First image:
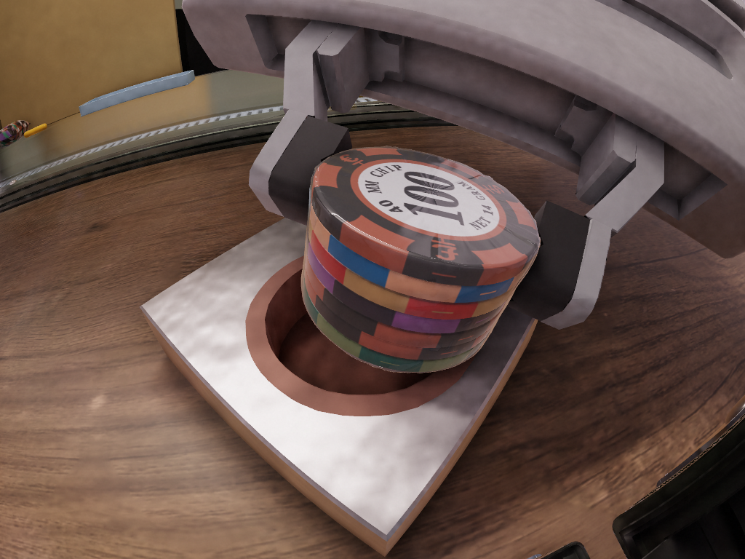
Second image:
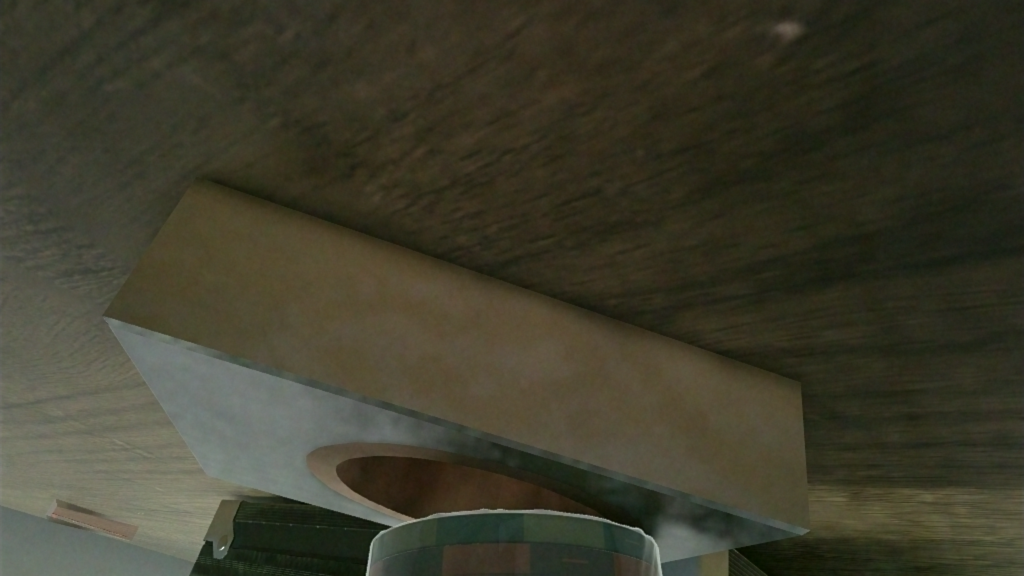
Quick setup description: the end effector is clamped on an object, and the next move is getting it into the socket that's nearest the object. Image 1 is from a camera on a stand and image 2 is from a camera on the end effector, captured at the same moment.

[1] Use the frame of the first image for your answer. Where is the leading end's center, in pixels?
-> (399, 295)
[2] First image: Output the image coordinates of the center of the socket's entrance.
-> (363, 310)
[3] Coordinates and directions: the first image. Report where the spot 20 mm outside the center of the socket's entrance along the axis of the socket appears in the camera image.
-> (360, 232)
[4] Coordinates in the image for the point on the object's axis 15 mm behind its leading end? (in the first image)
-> (417, 237)
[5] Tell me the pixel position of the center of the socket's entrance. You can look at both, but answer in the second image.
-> (474, 508)
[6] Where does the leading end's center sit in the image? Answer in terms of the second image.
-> (514, 547)
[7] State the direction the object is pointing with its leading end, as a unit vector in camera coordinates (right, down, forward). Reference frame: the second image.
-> [0.01, -0.80, 0.59]
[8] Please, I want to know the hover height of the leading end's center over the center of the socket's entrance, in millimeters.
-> 5
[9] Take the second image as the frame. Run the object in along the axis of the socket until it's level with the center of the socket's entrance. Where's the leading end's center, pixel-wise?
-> (520, 514)
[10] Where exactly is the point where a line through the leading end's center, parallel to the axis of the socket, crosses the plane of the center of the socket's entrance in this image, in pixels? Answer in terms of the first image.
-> (398, 310)
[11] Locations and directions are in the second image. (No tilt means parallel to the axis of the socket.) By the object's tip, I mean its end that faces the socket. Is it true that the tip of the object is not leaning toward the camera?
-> Yes
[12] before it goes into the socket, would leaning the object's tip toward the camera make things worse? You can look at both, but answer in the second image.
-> no
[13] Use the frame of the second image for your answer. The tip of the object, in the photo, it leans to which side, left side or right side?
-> left
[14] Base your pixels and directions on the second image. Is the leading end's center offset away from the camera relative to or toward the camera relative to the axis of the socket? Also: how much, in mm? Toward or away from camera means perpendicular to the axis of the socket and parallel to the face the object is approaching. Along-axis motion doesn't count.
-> 3 mm toward
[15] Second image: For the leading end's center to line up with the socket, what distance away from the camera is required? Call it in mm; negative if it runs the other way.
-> +3
